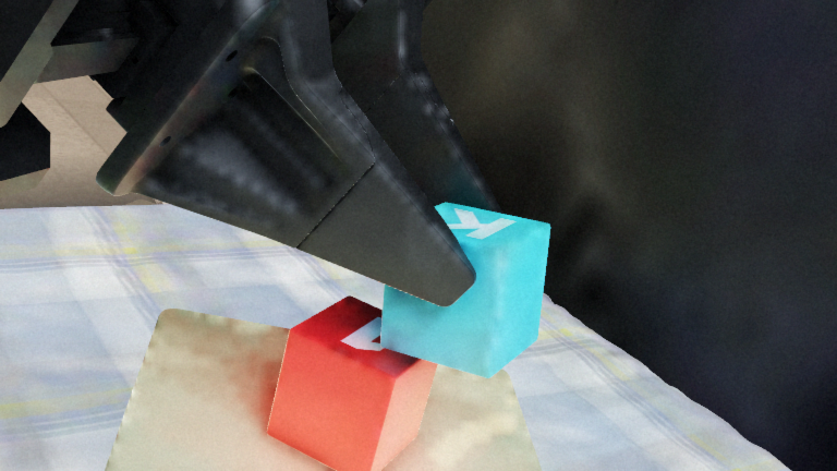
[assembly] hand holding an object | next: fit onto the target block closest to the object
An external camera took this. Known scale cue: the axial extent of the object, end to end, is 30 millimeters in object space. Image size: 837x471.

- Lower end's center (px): [460, 344]
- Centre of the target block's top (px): [370, 332]
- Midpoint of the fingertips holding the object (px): [483, 272]
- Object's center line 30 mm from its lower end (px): [471, 225]
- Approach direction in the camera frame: [-0.24, 0.90, 0.35]
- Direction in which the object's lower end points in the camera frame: [-0.07, 0.95, 0.29]
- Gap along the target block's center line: 0.0040 m
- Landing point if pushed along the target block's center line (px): [456, 358]
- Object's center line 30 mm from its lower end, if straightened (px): [493, 232]
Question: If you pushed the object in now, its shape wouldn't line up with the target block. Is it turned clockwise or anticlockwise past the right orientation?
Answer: It's turned clockwise past it.
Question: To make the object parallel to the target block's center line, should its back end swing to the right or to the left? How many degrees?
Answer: Right, 10°
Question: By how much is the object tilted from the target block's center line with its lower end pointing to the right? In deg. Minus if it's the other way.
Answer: 10
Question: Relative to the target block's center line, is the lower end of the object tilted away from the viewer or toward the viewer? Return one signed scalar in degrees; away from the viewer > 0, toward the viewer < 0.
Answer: -3
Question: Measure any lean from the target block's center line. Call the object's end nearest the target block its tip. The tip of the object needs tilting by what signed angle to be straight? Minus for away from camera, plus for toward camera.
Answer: -3°
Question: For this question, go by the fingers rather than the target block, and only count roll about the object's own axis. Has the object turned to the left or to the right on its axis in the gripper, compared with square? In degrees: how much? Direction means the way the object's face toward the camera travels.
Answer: Left, 10°
